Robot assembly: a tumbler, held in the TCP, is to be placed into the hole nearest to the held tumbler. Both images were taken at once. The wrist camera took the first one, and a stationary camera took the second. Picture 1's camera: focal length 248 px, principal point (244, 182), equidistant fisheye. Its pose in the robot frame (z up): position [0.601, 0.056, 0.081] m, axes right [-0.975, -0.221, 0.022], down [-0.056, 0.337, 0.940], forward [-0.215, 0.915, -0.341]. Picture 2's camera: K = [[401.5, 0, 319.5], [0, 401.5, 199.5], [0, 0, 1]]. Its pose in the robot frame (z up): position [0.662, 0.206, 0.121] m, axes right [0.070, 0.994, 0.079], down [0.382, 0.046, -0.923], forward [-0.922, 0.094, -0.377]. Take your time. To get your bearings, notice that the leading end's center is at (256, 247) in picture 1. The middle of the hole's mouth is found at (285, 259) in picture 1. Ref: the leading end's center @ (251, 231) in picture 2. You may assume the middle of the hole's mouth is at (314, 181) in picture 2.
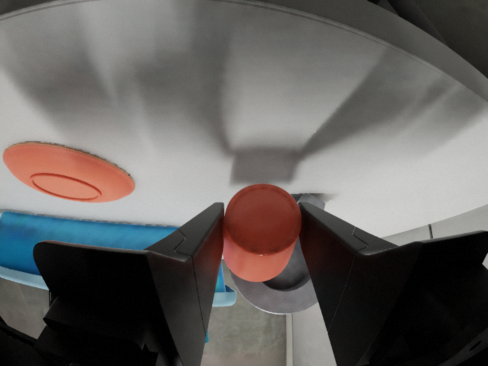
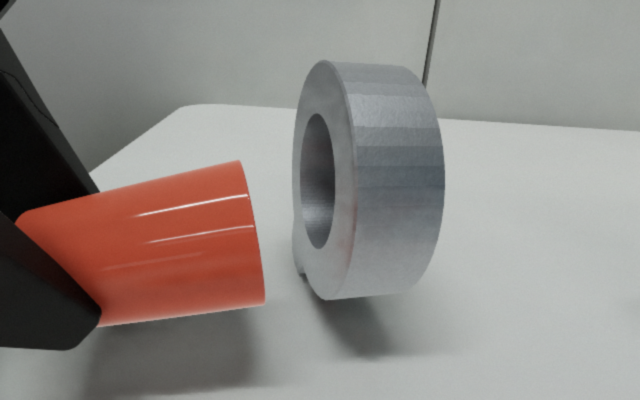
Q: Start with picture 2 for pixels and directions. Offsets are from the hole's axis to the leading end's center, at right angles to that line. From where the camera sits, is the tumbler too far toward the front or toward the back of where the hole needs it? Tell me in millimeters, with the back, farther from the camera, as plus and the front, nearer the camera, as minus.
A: -17.4 mm

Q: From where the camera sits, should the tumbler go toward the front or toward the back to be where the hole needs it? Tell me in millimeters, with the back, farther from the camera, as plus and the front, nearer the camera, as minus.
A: +17.4 mm

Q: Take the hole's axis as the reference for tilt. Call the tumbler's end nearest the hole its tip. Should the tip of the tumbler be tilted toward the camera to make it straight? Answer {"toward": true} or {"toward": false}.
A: {"toward": false}

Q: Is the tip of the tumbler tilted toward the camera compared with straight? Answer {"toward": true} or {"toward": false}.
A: {"toward": true}

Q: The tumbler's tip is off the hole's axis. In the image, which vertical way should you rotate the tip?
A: Down

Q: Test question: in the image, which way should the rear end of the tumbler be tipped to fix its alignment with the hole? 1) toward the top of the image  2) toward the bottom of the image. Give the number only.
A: 1

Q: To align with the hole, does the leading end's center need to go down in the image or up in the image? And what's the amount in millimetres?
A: 14.7 mm up

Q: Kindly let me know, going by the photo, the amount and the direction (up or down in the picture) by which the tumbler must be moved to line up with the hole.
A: Up, 14.7 mm
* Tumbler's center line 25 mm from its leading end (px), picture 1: (259, 236)
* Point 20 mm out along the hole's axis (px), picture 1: (292, 257)
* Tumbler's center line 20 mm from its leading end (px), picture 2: (177, 245)
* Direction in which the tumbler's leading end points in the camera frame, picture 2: [0.96, -0.17, 0.24]
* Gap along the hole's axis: 23.5 mm
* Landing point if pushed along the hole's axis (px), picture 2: (331, 227)
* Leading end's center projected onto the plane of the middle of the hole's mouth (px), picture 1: (254, 250)

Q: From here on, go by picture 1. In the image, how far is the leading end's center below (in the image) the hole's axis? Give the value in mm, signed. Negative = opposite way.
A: -6.1
